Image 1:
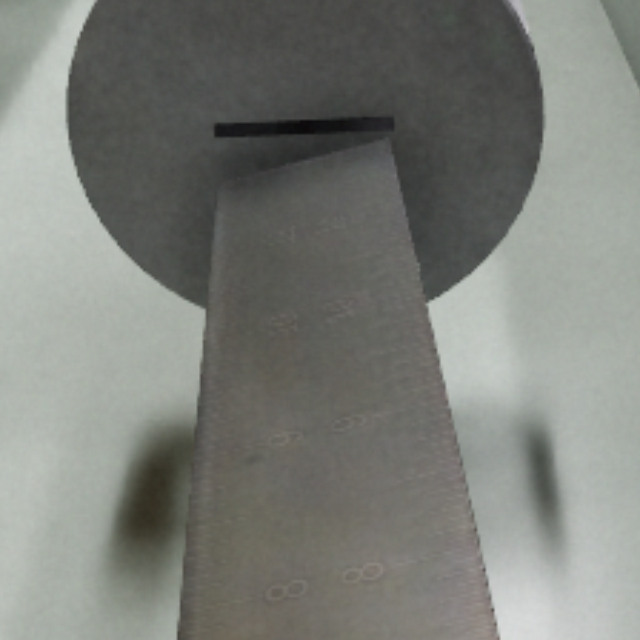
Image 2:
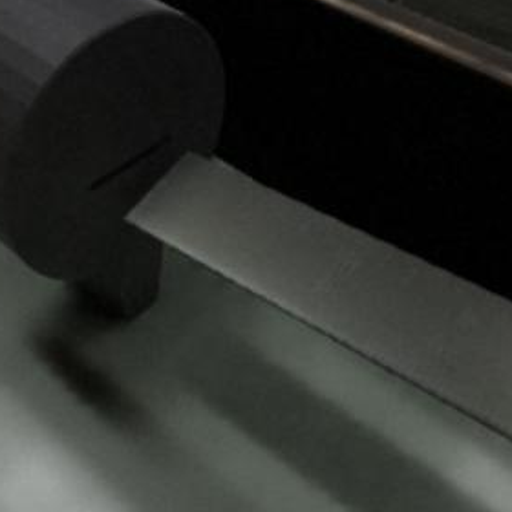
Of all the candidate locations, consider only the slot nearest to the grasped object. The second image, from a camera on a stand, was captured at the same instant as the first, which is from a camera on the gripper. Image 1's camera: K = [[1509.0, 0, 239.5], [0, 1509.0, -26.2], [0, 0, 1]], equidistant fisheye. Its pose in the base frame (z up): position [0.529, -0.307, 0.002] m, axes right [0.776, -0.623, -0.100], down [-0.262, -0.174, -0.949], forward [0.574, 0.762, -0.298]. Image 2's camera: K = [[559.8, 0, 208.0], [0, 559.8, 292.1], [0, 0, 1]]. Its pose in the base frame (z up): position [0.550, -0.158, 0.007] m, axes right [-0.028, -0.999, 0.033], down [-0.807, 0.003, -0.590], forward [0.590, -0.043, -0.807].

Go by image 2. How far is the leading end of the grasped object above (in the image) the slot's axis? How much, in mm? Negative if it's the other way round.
-1.0

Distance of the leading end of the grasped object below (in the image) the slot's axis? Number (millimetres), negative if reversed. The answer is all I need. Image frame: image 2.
1.0

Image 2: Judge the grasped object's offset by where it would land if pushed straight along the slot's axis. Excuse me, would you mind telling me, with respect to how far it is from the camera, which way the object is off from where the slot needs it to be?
Too far from the camera

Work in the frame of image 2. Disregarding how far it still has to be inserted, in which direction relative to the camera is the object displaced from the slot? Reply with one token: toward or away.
away

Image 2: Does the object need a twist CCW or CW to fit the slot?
It needs an 11° twist CW.

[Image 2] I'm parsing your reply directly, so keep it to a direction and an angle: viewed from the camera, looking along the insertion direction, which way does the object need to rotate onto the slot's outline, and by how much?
clockwise 11°

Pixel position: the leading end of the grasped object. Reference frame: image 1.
[303, 164]

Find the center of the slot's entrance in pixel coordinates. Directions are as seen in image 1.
[303, 127]

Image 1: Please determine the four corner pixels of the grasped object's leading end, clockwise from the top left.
[216, 182], [388, 137], [390, 144], [218, 189]

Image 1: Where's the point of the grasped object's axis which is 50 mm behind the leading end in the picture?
[313, 315]

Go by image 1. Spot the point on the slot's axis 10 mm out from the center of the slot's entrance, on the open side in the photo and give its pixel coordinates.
[299, 155]

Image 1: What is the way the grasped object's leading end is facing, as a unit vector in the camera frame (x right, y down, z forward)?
[0.02, -0.23, 0.97]

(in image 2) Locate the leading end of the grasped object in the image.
[156, 184]

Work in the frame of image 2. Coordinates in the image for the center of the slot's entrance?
[131, 162]

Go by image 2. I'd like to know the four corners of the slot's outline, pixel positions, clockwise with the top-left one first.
[89, 185], [169, 135], [169, 142], [90, 192]

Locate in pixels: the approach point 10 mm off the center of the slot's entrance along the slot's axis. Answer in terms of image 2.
[159, 181]

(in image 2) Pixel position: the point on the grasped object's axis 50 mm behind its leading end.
[332, 274]

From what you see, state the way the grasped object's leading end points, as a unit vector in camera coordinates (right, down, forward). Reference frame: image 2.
[-0.79, -0.46, 0.40]

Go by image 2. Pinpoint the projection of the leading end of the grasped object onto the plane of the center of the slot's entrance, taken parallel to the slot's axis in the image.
[133, 168]

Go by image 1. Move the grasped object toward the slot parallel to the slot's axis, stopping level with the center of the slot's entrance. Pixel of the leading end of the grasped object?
[306, 139]

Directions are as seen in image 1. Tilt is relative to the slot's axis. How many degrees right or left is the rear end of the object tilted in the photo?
4° right.

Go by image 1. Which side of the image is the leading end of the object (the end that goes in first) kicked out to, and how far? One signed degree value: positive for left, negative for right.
4°
